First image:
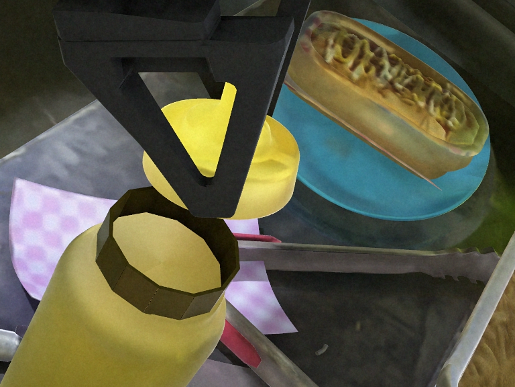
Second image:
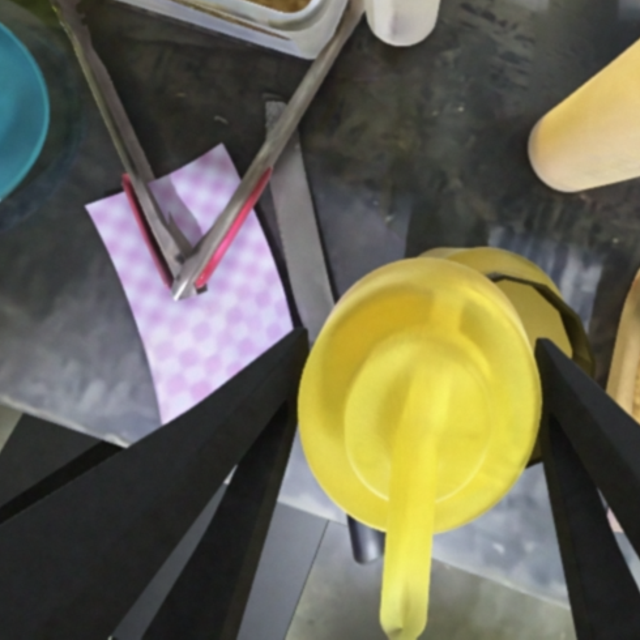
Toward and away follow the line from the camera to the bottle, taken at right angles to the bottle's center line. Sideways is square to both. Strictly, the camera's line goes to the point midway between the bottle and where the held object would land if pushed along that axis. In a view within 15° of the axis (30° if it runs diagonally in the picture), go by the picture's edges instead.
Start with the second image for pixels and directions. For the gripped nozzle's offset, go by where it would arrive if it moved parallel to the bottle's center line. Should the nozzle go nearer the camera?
No
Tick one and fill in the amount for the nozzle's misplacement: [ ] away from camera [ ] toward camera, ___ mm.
Toward camera, 17.6 mm
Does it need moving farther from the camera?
Yes.
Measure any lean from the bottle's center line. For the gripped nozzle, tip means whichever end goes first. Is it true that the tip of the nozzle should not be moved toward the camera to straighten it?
Yes
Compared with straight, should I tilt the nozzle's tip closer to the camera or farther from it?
Farther from the camera.
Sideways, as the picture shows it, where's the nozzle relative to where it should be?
Too far left
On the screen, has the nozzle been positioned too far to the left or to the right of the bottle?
It has been positioned too far to the left.
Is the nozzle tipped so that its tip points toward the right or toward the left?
Its tip points toward the right.
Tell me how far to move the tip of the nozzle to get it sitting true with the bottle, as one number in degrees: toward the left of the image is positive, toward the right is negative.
12°
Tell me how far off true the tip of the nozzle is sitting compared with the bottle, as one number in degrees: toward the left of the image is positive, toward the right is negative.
-12°
